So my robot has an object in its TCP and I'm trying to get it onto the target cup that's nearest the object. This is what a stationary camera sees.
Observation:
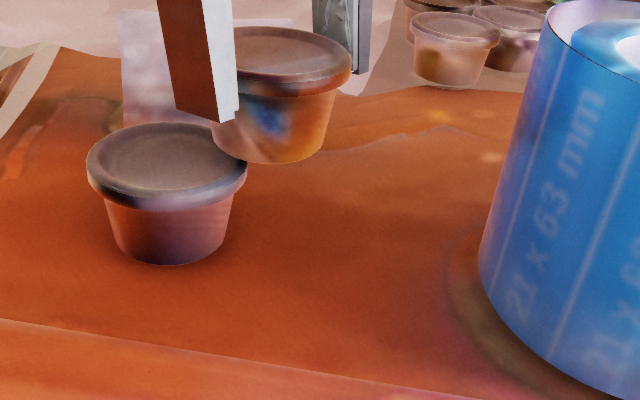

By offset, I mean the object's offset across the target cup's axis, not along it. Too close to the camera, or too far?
Too far.
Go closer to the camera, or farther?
Closer.
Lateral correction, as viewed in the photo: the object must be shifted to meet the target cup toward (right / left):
Left
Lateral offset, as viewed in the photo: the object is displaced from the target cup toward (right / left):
Right
